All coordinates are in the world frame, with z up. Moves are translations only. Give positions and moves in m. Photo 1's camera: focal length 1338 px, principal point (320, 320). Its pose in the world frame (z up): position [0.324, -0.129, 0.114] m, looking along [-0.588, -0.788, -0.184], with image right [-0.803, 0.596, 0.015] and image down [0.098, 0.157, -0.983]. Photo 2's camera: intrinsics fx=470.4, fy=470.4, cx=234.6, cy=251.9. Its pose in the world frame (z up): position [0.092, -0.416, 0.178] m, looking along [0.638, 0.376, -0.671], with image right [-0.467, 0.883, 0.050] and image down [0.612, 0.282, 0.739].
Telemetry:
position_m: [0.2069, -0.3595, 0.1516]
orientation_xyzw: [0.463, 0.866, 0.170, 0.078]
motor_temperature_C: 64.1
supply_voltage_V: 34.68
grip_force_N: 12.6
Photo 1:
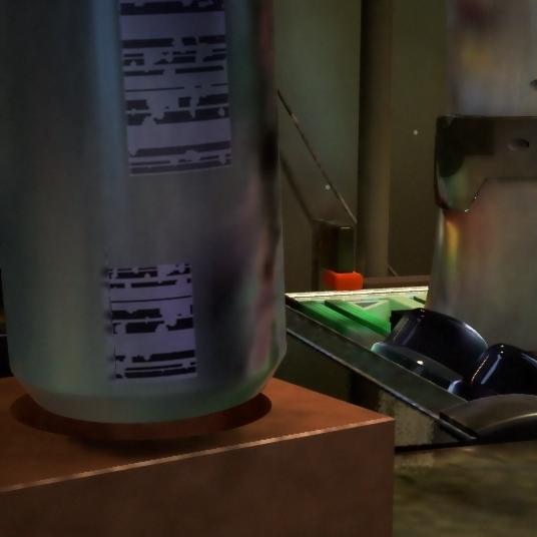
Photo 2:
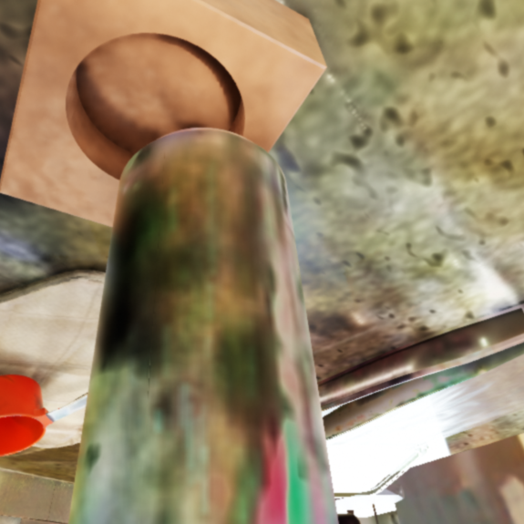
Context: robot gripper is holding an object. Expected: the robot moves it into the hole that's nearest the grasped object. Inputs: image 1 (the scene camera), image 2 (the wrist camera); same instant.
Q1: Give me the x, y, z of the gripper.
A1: [0.2069, -0.3595, 0.1516]
